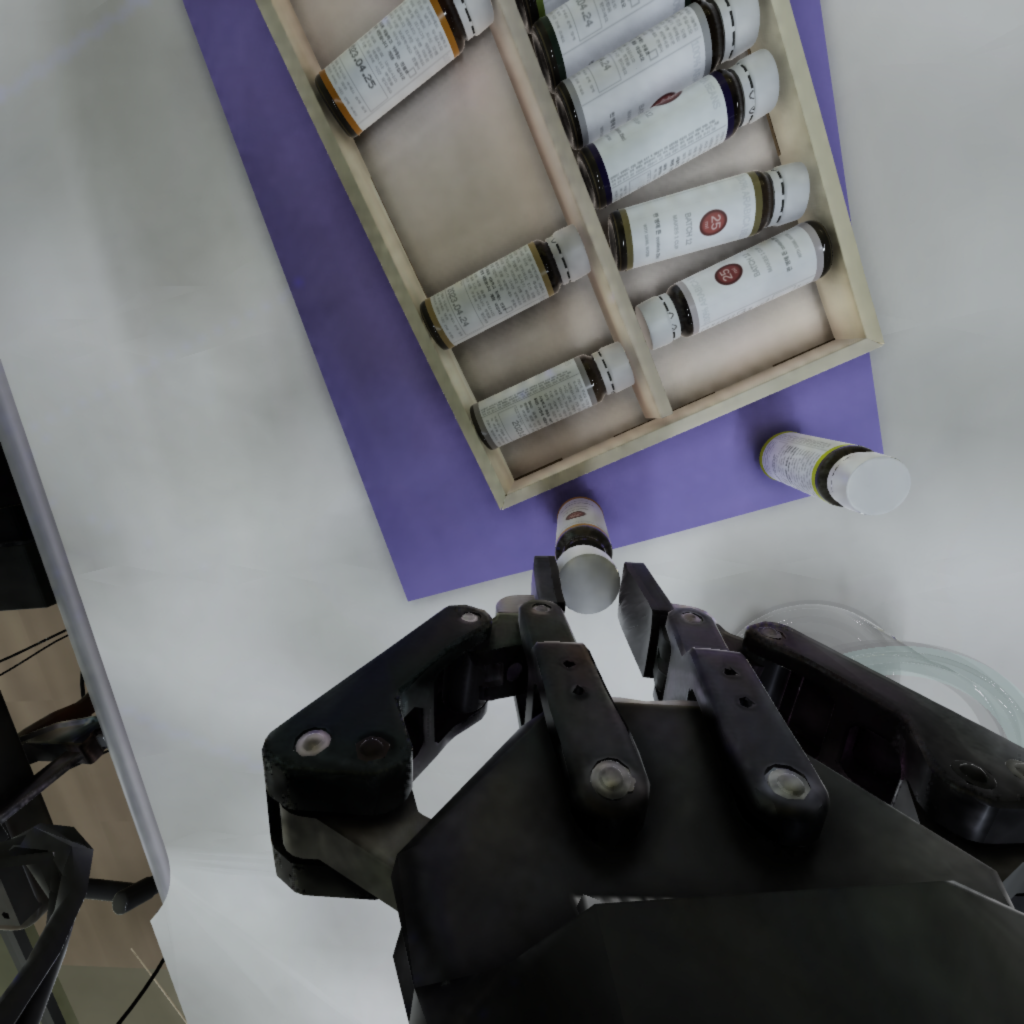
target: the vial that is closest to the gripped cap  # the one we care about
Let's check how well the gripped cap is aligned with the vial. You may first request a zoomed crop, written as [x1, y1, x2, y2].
[510, 490, 640, 620]
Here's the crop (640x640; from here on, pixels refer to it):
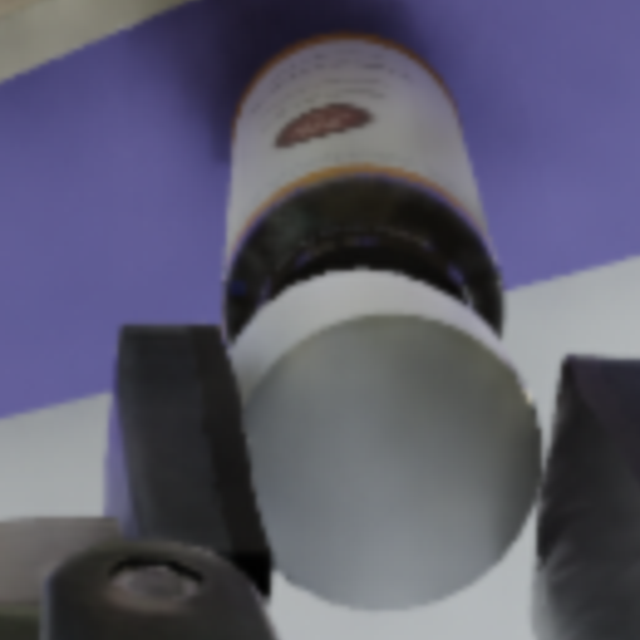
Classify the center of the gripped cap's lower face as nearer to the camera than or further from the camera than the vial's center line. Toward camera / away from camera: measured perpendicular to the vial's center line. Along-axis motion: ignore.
Nearer
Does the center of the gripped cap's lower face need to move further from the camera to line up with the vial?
Yes
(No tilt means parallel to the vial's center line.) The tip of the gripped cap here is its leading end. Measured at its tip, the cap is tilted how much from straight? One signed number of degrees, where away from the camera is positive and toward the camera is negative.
+4°
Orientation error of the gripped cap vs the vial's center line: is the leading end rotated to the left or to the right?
Left
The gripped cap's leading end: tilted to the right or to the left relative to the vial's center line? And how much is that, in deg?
Left, 7°
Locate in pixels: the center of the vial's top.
[366, 351]
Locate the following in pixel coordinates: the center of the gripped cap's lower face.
[358, 407]
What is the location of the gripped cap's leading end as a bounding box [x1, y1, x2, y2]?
[215, 268, 500, 542]
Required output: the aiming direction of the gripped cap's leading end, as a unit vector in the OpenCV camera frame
[0.00, -0.17, 0.99]
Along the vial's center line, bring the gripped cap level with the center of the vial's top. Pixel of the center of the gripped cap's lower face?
[349, 308]
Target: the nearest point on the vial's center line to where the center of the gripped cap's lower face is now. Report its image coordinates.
[377, 454]
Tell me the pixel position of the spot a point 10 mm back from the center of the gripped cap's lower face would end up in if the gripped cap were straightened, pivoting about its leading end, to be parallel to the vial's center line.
[362, 460]
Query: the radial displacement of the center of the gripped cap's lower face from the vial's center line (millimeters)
3.9 mm
